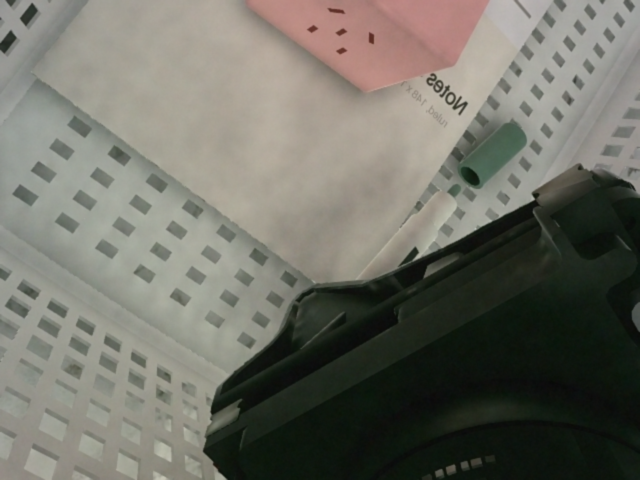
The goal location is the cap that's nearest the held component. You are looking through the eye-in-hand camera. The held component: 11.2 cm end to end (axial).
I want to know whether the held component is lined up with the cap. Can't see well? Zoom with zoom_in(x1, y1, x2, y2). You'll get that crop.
zoom_in(370, 90, 520, 240)
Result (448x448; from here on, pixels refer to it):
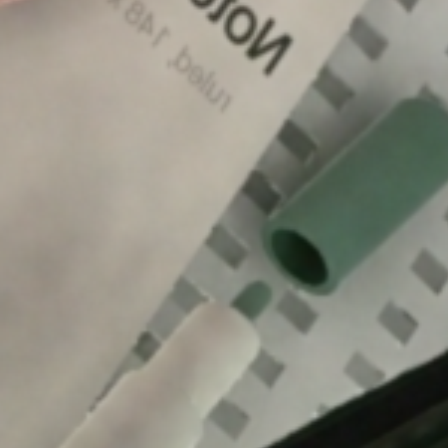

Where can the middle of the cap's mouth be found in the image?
[299, 257]

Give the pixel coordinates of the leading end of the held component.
[264, 286]

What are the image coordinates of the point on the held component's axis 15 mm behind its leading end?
[198, 363]

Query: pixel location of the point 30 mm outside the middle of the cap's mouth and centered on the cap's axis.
[156, 391]

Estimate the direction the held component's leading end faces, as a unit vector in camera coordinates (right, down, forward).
[0.64, -0.68, 0.37]

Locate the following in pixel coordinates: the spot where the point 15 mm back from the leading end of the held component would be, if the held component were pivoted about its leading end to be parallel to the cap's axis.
[186, 359]

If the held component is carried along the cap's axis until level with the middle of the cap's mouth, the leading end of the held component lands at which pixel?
[347, 209]

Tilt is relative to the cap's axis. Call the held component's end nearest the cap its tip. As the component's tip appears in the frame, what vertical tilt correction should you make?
Tip tilted down

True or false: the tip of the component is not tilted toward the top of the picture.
False

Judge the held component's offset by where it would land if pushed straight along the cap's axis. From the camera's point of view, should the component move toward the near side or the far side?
Toward the far side.

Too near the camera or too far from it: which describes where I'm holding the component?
Too near the camera.

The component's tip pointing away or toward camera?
away

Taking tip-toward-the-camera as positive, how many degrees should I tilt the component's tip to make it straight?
6 degrees

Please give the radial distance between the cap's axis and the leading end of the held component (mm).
17.4
